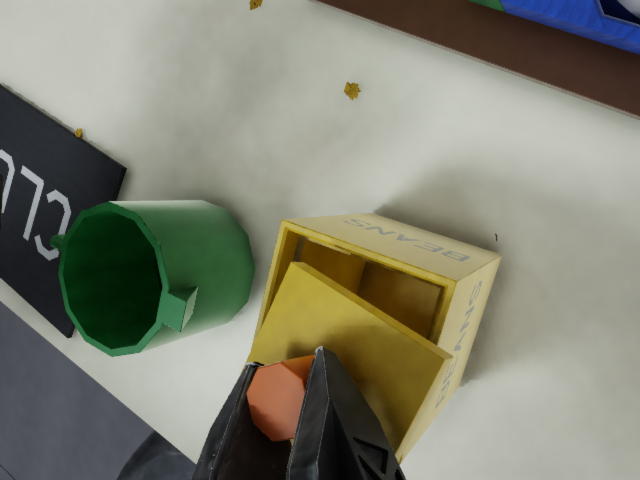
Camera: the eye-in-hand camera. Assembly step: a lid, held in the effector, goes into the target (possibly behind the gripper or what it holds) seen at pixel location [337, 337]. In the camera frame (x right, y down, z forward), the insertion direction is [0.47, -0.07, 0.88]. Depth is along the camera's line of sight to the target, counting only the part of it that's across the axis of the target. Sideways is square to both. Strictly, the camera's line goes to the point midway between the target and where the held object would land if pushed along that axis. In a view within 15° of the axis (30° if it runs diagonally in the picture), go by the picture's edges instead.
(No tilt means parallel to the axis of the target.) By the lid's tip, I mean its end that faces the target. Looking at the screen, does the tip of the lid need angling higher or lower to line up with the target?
Higher
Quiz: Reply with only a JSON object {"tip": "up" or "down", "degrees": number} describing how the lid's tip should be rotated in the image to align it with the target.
{"tip": "up", "degrees": 9}
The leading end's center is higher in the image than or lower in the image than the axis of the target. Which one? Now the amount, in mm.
Lower, 10 mm
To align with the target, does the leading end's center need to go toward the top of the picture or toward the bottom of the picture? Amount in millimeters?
Up, 10 mm
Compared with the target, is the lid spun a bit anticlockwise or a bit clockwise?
clockwise
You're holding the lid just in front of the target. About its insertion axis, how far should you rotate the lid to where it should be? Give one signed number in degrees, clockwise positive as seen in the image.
-8°
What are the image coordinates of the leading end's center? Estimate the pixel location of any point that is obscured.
(337, 383)
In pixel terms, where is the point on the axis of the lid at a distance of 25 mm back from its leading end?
(279, 401)
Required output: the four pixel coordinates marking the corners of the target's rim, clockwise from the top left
(285, 228), (446, 286), (394, 455), (249, 379)
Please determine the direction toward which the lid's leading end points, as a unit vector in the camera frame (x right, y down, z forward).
[0.53, 0.08, 0.85]
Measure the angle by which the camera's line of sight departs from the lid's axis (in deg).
31°
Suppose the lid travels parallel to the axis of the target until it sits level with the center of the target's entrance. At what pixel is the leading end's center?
(353, 372)
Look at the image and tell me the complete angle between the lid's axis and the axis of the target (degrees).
10°
